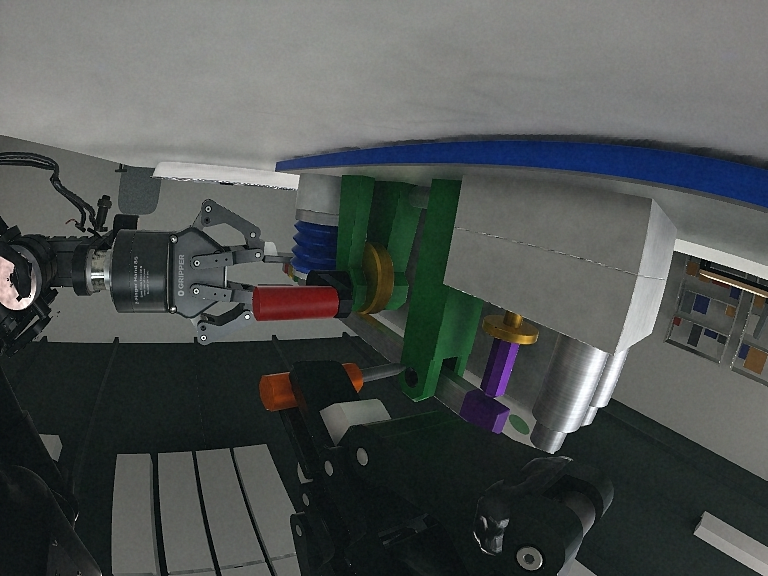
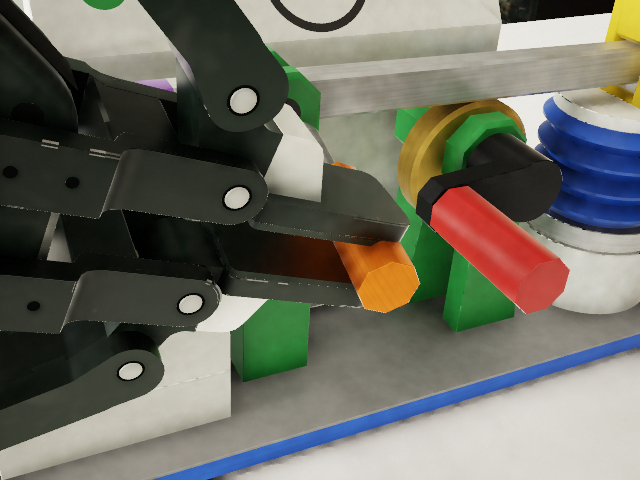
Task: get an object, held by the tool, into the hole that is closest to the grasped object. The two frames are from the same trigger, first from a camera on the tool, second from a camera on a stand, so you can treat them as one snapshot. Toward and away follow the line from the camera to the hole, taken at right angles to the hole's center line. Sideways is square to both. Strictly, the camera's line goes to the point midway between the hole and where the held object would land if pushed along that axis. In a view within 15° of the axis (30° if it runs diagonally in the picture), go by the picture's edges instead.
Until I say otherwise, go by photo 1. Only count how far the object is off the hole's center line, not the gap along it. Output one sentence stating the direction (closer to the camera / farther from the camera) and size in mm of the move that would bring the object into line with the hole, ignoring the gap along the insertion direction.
Move it 2.8 mm closer to the camera.
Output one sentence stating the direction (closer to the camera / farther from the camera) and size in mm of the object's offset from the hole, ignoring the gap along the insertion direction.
The object is 2.8 mm farther from the camera.
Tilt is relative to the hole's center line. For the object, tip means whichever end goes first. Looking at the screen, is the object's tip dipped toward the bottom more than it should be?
No
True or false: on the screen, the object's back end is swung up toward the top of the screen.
False
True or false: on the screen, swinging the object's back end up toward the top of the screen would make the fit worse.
False
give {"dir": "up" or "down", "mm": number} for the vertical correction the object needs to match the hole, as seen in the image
{"dir": "down", "mm": 6.1}
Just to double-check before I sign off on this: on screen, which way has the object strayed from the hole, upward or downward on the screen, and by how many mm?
Upward, 6.1 mm
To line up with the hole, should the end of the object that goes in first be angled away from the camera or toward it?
toward
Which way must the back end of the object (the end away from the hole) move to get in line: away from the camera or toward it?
Away from the camera
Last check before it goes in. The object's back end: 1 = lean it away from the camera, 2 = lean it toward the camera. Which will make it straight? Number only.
1
